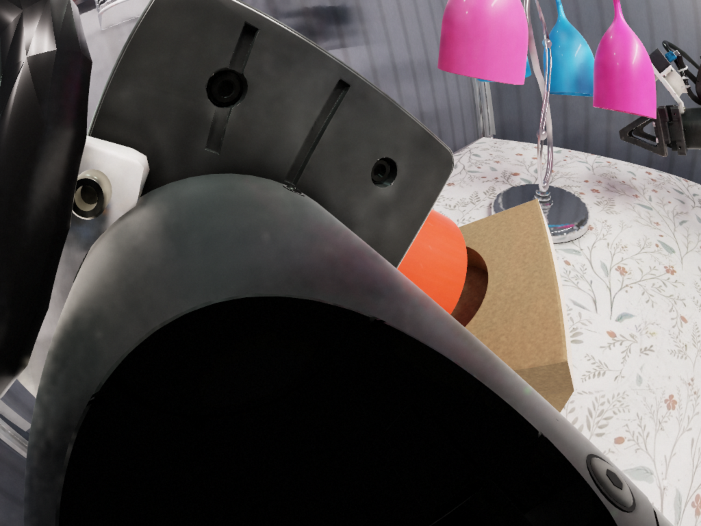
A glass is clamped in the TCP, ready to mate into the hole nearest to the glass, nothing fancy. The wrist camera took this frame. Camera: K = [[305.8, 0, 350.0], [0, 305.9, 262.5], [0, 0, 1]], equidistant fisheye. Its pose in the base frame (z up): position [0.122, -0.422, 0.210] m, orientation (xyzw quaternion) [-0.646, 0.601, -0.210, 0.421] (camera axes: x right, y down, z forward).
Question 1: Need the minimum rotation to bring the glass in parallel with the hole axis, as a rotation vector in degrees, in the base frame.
[17, 15, -6]
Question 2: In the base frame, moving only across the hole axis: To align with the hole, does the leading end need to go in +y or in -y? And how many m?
+y, 0.0005 m
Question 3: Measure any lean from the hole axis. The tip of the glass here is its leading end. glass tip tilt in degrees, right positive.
22
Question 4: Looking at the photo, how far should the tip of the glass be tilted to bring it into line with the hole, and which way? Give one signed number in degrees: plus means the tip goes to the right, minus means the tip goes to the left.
-22°
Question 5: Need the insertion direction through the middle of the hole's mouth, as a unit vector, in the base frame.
[0.07, -0.42, -0.91]
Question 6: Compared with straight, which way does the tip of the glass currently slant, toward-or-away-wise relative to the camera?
Away from the camera
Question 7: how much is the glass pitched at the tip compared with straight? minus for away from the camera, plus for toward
-7°
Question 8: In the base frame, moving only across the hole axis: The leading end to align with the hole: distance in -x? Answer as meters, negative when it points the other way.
0.0006
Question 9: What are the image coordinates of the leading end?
(412, 277)
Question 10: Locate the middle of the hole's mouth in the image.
(425, 294)
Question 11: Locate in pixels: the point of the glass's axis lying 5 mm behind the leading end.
(406, 275)
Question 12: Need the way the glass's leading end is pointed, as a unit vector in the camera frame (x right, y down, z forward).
[0.83, 0.31, 0.46]
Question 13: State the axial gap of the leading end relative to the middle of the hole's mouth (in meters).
0.0158 m
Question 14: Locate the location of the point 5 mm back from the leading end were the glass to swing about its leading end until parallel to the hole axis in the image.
(408, 272)
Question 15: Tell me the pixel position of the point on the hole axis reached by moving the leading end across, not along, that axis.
(412, 278)
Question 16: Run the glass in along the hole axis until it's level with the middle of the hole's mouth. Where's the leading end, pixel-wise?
(425, 293)
